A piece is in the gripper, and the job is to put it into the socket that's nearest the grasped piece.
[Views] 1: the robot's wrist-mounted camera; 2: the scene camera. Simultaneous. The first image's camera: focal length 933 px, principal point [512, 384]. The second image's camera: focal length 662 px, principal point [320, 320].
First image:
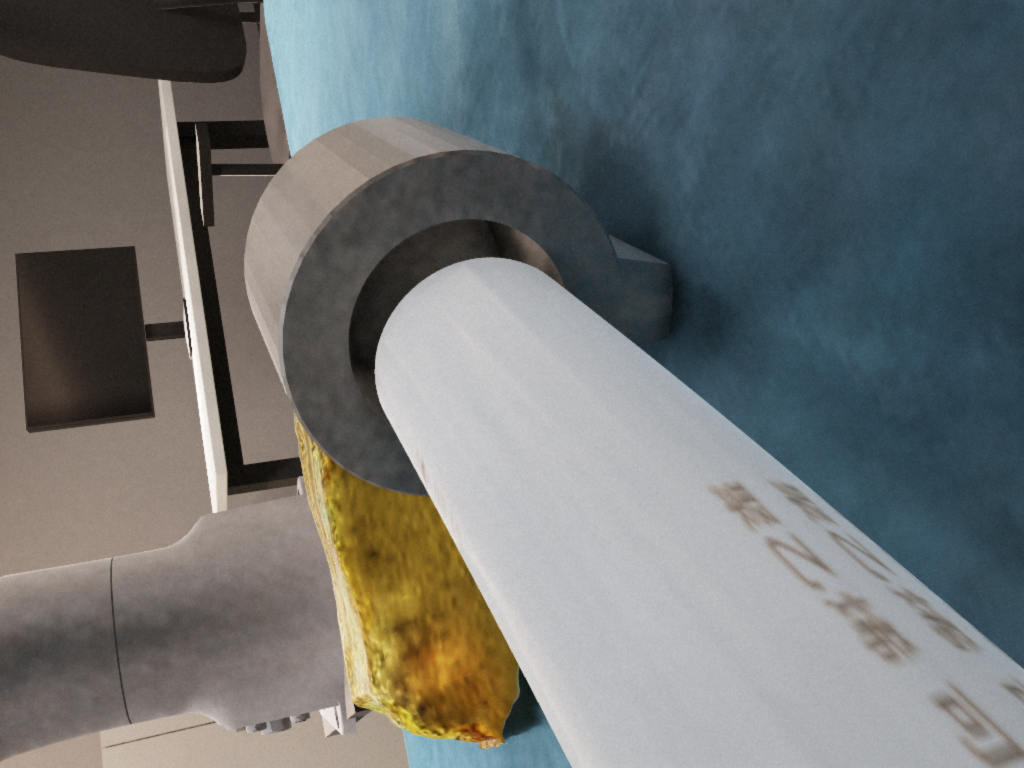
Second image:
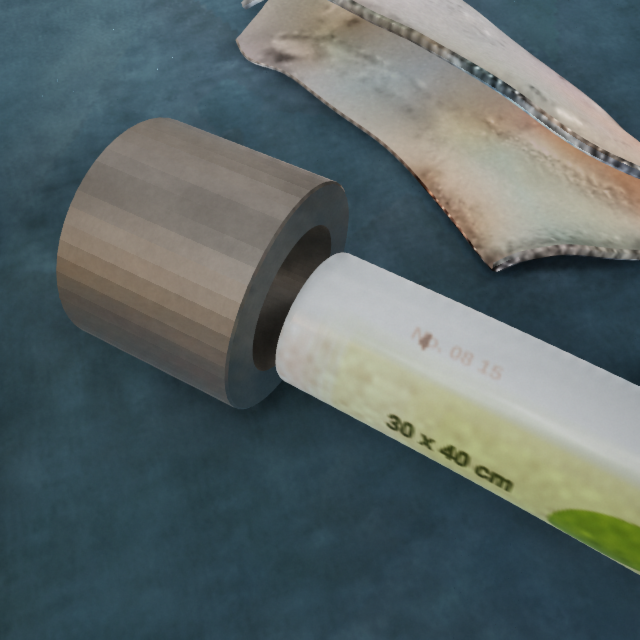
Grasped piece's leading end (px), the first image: [477, 357]
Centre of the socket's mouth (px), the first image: [463, 335]
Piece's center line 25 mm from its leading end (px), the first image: [527, 418]
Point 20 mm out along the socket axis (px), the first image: [501, 373]
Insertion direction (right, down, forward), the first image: [-0.36, -0.36, 0.86]
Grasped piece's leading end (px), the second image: [311, 314]
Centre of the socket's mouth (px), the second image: [294, 299]
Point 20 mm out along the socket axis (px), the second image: [359, 328]
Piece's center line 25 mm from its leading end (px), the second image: [392, 356]
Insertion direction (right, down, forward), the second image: [-0.88, -0.40, 0.26]
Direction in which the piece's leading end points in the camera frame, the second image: [-0.85, -0.43, 0.30]
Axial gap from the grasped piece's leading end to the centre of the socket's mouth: 0.64 cm
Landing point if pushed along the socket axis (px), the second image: [290, 305]
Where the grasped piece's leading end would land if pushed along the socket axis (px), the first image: [466, 345]

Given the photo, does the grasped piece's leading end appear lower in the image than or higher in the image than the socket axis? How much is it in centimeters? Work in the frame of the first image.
Lower, 0.20 cm

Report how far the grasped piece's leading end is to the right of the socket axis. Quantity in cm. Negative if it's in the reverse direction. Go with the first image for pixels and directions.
0.04

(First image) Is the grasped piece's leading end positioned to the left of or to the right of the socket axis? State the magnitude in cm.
Right, 0.04 cm

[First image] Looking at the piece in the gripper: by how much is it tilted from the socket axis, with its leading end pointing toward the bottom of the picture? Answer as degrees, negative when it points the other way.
-3

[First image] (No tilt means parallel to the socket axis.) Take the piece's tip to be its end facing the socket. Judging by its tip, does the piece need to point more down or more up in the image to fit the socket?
down

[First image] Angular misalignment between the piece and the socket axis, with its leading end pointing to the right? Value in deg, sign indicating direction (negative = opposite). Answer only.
1

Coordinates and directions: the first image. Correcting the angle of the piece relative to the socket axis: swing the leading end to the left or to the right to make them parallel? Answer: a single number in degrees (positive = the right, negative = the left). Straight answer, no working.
-1
